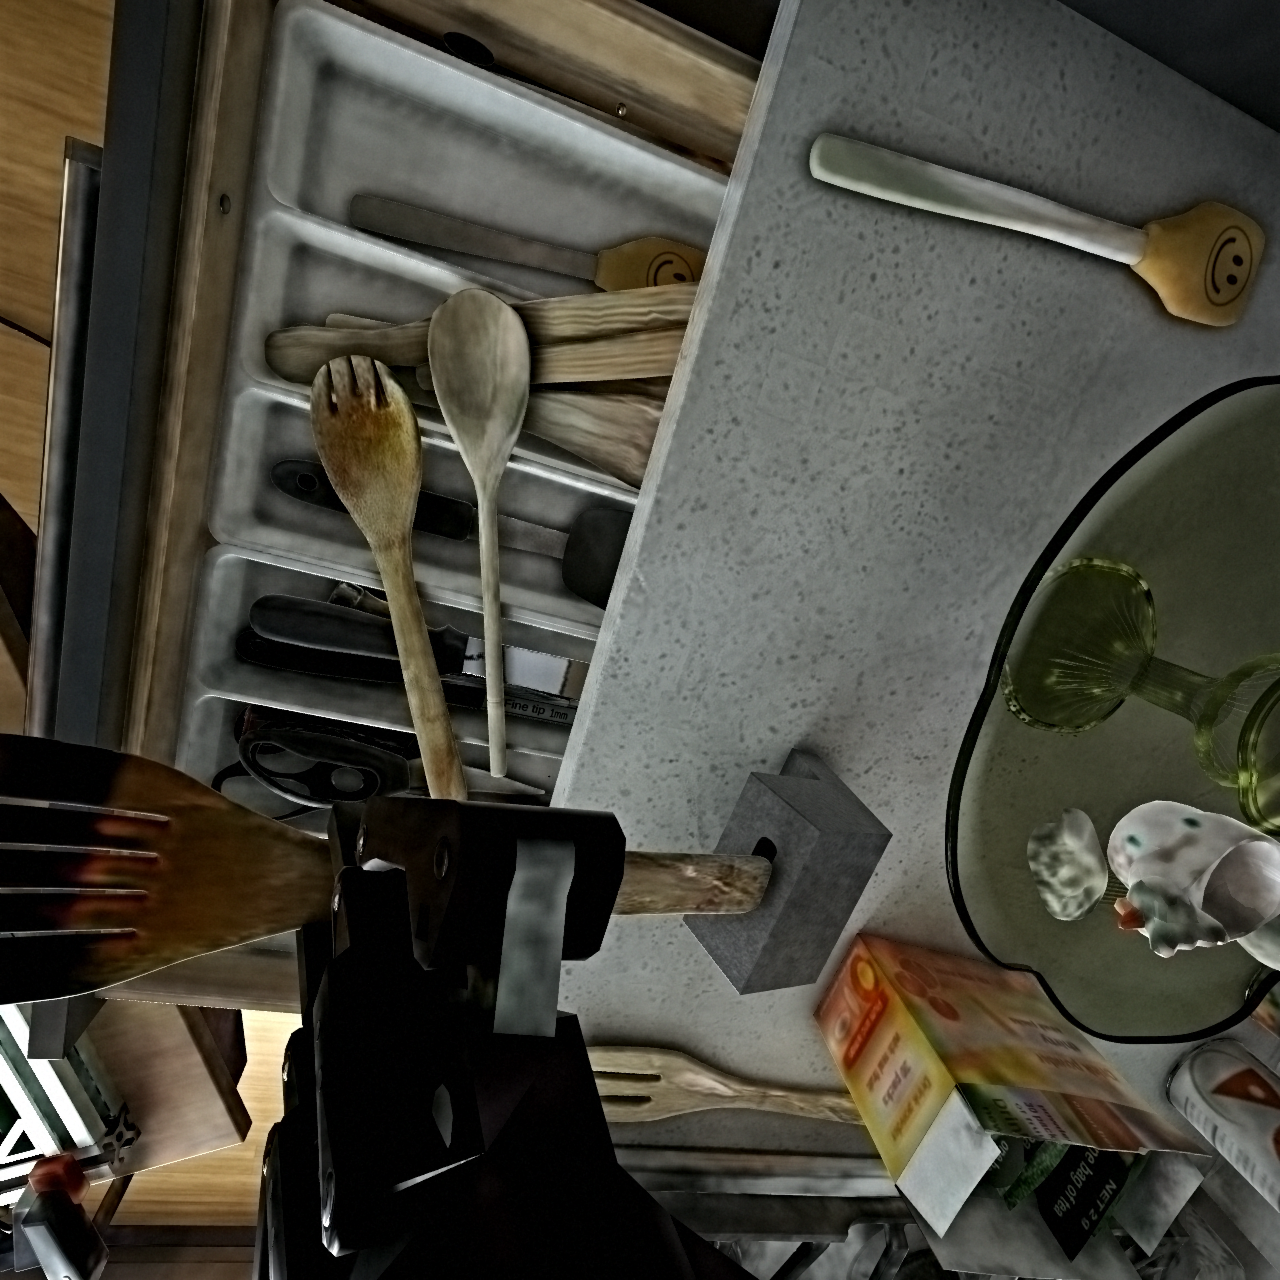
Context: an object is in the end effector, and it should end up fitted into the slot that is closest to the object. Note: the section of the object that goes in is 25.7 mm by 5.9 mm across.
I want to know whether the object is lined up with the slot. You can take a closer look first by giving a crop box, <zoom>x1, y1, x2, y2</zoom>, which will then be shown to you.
<zoom>560, 730, 840, 1010</zoom>
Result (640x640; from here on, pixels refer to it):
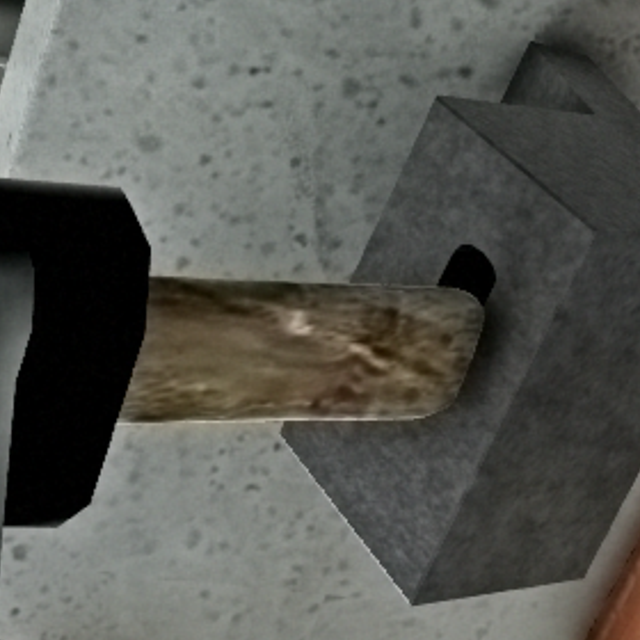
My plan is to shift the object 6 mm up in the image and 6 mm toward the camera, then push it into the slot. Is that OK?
No. That move goes the wrong way. Roll the object 7.1° clockwise, as seen from its back end. Shift the object 6 mm up in the image and 6 mm away from the camera. Then slide it straight in.
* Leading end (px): [467, 352]
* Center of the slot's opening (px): [448, 319]
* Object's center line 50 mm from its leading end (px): [268, 351]
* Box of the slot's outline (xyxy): [405, 245, 494, 393]
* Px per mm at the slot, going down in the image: 5.5
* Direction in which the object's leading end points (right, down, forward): [0.78, 0.22, 0.58]
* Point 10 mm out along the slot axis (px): [412, 319]
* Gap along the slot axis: 2 mm
